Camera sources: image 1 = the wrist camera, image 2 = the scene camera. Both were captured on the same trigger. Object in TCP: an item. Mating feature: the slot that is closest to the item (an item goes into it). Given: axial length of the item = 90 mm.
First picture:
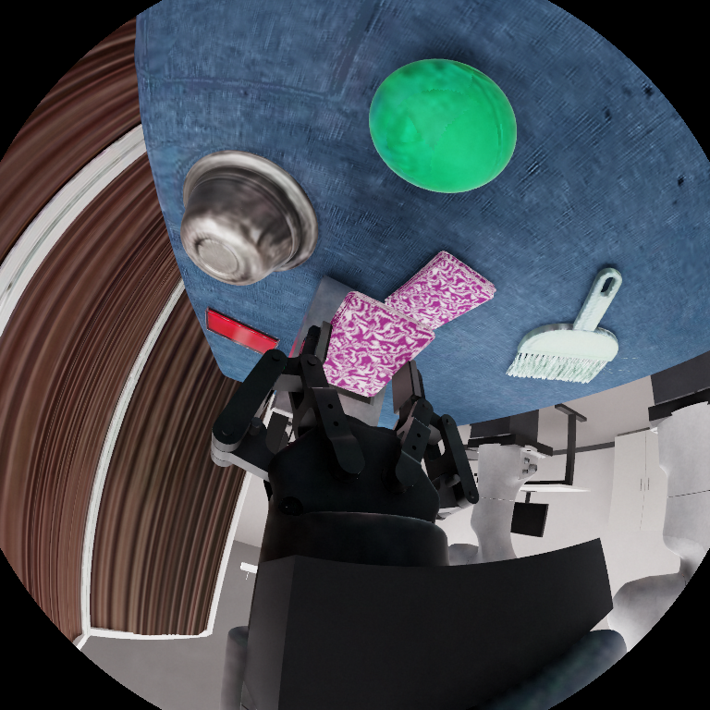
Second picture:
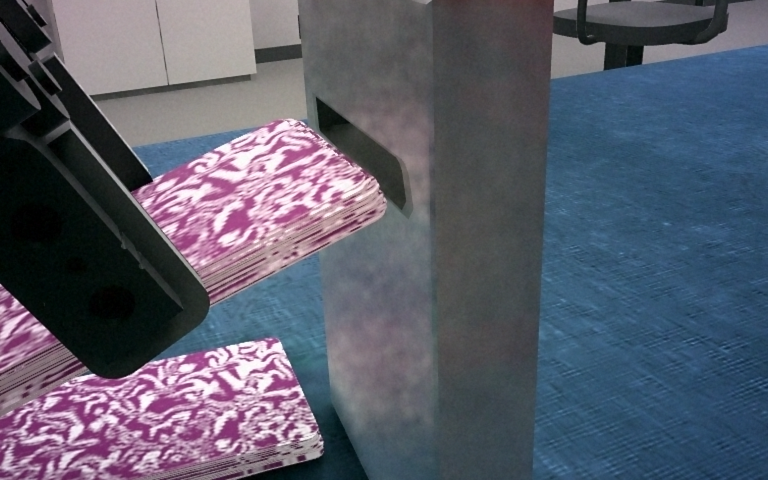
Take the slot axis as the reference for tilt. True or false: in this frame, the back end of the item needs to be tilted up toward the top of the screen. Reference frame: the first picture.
False
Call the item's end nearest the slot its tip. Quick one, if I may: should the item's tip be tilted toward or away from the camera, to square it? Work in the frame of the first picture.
Away
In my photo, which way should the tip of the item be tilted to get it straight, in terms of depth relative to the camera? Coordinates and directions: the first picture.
Away from the camera
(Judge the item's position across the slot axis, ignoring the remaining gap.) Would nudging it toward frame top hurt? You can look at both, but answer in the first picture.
Yes
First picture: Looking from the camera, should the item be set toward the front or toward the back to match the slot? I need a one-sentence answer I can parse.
It should be set toward the back.
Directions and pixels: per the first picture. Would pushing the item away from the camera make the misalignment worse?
No
